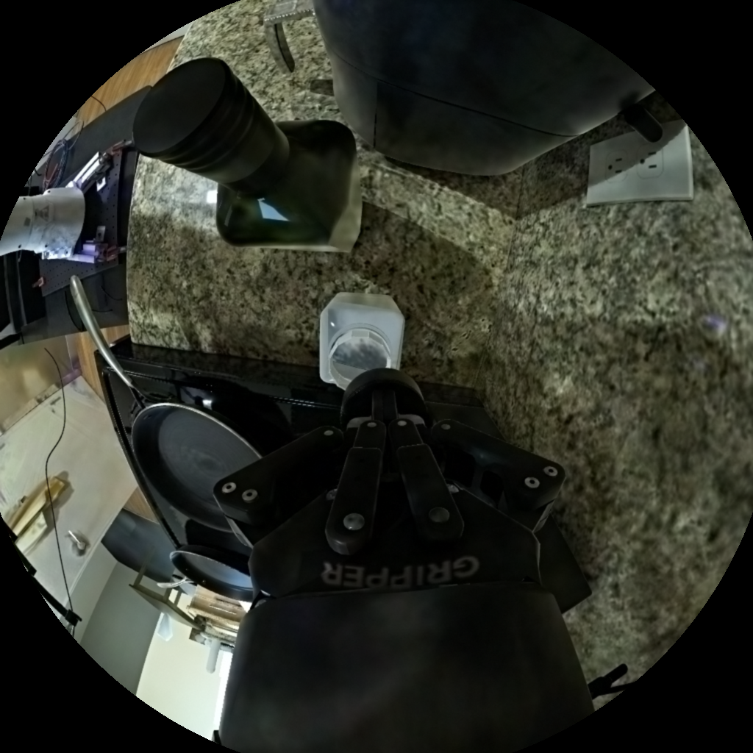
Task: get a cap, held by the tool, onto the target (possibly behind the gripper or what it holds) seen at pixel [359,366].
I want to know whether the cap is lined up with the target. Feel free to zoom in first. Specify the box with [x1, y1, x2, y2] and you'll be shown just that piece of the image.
[270, 260, 470, 460]
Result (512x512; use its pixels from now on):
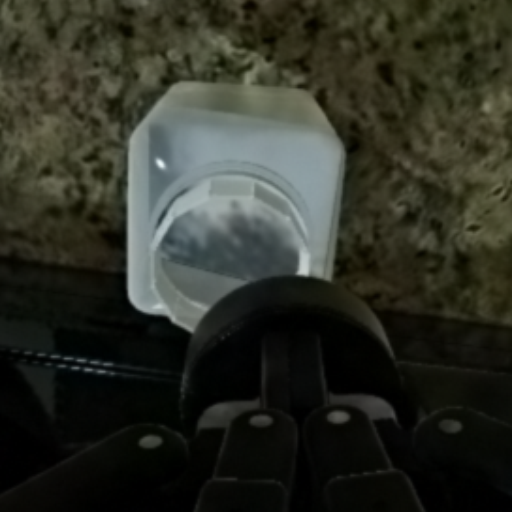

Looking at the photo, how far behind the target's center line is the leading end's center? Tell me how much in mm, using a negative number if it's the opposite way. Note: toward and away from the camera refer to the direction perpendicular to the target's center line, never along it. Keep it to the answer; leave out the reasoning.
15

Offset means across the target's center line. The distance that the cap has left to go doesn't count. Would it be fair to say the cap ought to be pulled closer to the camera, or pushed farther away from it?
pulled

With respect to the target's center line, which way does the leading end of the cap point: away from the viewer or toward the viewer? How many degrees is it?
0°

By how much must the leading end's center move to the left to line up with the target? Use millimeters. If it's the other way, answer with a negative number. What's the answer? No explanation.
16

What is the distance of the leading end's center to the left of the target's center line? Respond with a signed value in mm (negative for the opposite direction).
-16

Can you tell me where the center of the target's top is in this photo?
[229, 271]

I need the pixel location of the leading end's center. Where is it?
[287, 368]

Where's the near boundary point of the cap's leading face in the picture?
[286, 273]

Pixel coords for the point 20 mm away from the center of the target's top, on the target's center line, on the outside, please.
[227, 299]

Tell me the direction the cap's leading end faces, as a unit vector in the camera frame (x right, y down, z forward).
[-0.05, -0.42, 0.91]

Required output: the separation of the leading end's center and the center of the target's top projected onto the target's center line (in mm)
33

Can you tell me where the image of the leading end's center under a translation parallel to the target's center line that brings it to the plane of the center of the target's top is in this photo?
[282, 315]
